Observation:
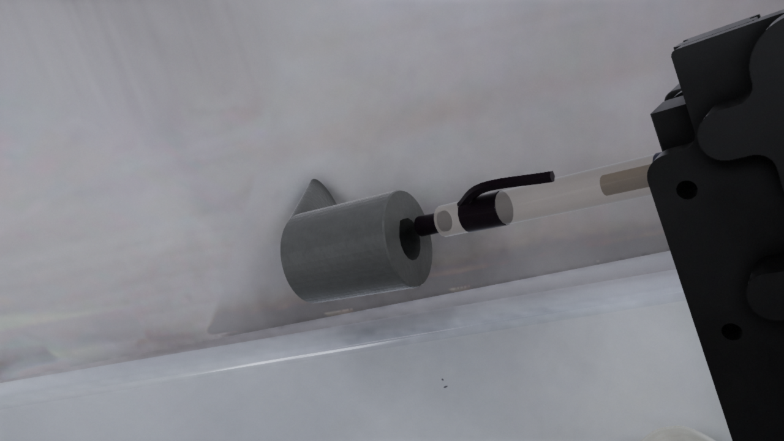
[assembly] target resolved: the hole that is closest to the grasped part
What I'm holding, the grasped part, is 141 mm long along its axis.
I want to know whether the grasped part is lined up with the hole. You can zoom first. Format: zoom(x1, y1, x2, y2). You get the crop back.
zoom(370, 120, 550, 300)
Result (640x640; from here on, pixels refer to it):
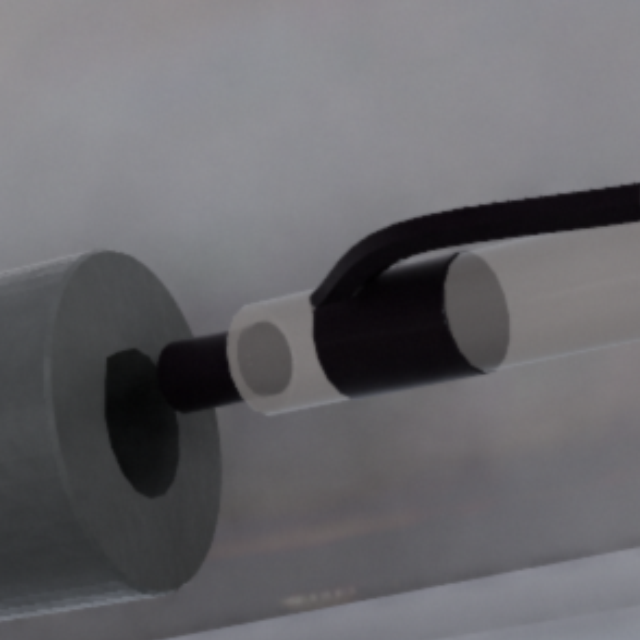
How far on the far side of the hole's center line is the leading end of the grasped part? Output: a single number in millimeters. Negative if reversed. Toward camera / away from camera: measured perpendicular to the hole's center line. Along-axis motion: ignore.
3
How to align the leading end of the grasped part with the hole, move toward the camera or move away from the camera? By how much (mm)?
Toward, 3 mm
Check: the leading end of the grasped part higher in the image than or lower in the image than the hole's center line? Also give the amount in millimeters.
Higher, 3 mm
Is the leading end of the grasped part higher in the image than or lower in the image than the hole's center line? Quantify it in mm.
Higher, 3 mm
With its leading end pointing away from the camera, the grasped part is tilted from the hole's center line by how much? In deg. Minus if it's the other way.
11
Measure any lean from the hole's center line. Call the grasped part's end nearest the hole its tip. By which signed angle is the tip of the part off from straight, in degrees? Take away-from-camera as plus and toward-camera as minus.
+11°
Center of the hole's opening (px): (141, 419)
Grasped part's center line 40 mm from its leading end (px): (539, 299)
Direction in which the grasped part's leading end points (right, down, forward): [-0.75, 0.18, 0.64]
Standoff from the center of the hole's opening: 3 mm
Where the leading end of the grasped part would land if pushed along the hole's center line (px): (149, 384)
